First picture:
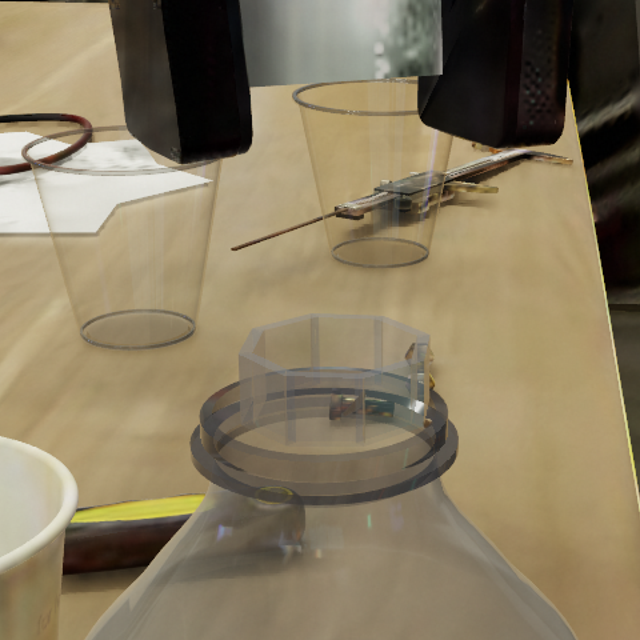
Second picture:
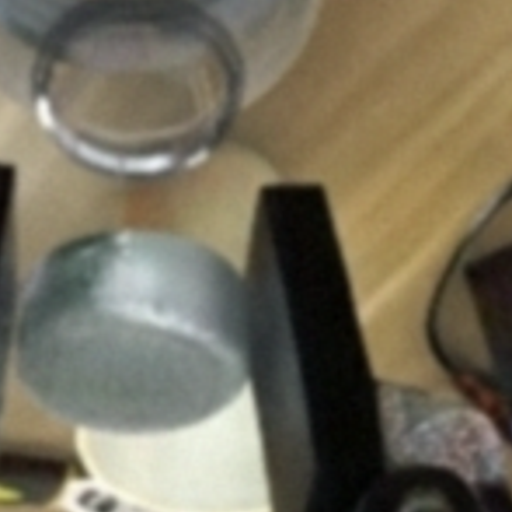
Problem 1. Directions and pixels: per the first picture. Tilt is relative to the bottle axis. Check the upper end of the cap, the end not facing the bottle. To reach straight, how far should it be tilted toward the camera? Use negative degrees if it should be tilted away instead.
11°
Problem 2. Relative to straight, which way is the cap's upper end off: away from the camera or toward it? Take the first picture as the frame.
Its upper end is off away from the camera.
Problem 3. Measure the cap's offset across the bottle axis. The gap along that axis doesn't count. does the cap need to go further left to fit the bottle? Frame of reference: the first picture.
no
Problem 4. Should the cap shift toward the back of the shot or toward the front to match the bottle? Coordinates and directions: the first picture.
Toward the front
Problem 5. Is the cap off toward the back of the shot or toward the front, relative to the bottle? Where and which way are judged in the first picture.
Toward the back
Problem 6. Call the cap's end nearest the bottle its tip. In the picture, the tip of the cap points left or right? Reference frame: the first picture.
right
